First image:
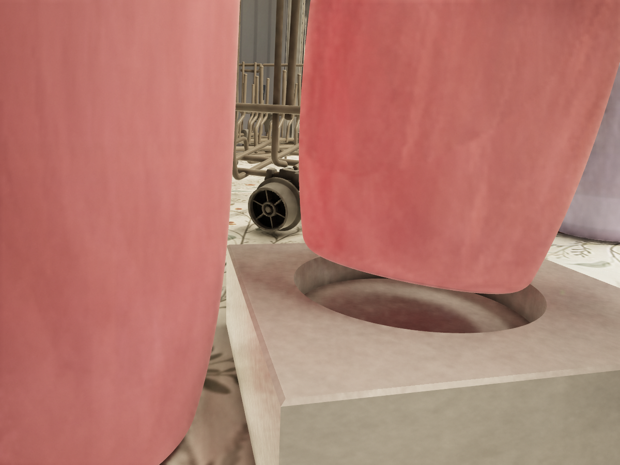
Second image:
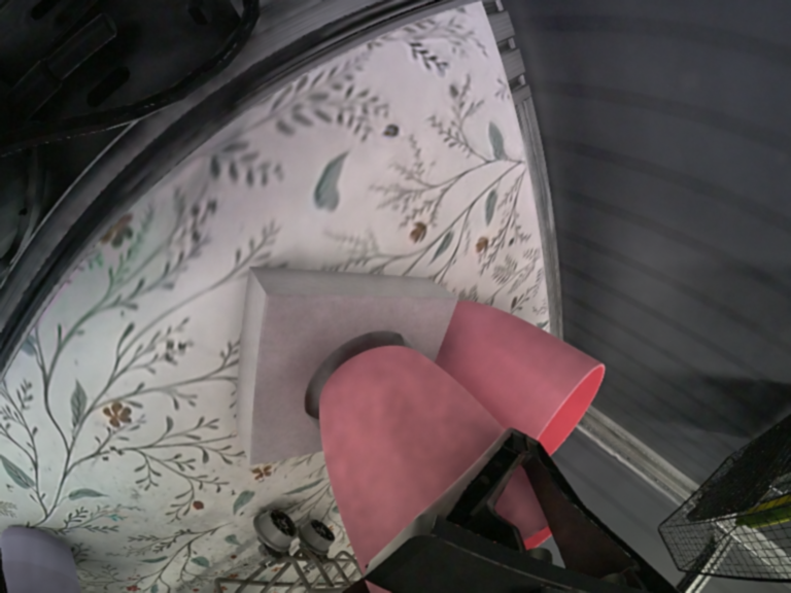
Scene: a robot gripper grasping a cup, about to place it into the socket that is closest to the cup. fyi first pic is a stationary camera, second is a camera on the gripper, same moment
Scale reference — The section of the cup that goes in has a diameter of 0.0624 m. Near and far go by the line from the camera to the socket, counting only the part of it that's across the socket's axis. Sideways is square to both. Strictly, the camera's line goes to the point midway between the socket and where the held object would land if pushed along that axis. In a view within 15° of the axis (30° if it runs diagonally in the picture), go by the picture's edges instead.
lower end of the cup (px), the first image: (409,267)
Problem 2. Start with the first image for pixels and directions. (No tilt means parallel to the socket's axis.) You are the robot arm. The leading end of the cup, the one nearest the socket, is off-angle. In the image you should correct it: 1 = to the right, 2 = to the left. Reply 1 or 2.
1
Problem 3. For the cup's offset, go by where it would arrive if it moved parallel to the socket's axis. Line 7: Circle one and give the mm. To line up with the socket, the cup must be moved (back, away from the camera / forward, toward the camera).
Back, away from the camera, 3.0 mm
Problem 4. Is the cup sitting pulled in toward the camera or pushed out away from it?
Pulled in toward the camera, 3.0 mm.
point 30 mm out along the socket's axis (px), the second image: (397,424)
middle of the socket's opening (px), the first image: (413,281)
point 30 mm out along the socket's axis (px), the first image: (424,171)
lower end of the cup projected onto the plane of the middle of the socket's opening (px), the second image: (369,382)
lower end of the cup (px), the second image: (374,388)
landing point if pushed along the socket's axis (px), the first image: (408,284)
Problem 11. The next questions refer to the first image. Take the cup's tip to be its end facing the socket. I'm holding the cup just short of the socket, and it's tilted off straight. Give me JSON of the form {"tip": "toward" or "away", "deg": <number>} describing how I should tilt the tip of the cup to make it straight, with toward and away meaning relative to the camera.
{"tip": "away", "deg": 9}
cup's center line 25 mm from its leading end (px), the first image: (427,174)
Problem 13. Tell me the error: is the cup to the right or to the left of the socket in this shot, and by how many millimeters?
To the left, 1.5 millimeters
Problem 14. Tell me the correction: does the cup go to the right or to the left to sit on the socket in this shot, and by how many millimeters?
To the right, 1.5 millimeters
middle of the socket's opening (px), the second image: (364,386)
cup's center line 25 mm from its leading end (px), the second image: (394,424)
